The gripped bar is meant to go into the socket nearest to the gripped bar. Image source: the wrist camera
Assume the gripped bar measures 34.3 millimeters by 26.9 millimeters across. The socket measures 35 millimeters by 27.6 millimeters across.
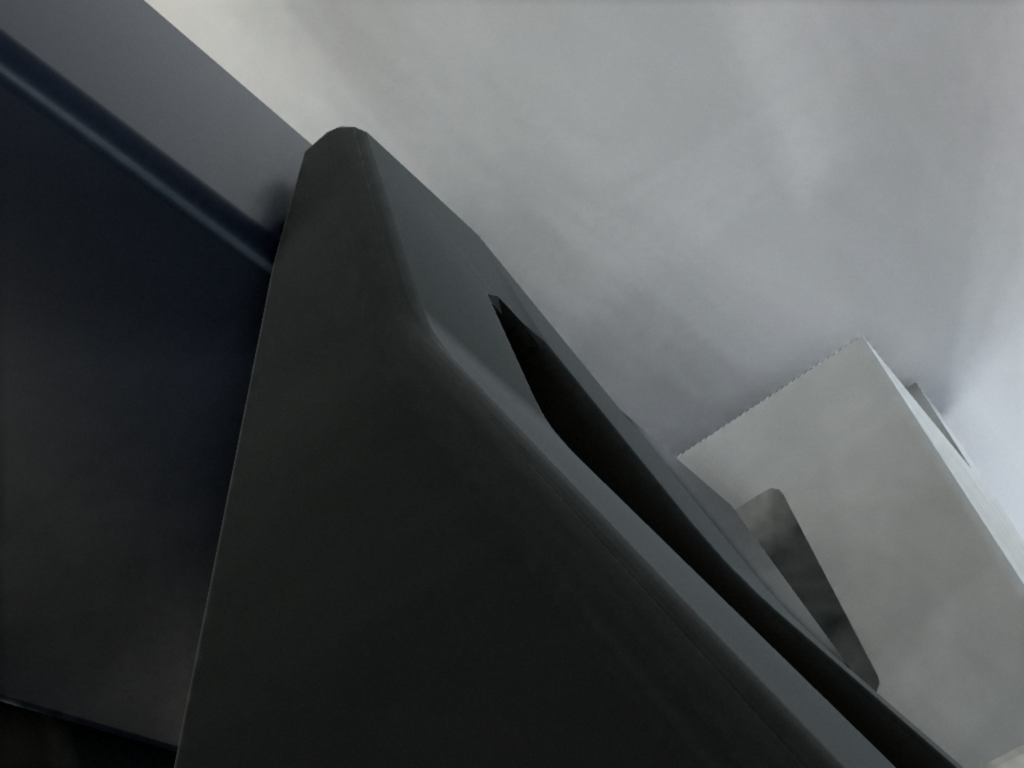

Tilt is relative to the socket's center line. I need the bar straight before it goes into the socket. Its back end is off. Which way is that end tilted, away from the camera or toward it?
Toward the camera.
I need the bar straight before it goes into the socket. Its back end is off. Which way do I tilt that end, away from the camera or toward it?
Away from the camera.
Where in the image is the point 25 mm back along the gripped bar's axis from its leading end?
[552, 616]
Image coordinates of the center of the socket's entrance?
[696, 656]
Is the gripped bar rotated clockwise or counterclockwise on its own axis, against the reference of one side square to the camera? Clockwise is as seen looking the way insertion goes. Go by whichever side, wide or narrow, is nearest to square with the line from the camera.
Clockwise
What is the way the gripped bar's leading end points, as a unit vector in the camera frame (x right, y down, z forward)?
[0.55, 0.43, 0.71]
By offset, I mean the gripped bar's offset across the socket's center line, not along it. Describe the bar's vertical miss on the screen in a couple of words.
Too far down
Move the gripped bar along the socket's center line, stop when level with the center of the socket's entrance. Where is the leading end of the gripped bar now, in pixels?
[691, 694]
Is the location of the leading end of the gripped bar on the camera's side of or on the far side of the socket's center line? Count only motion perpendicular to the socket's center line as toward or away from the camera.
Camera's side
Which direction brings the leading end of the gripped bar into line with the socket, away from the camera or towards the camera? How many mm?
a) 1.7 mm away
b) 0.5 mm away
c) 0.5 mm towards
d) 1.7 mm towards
a
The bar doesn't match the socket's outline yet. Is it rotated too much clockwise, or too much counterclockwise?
It's rotated too much counterclockwise.
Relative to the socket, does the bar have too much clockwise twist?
No.
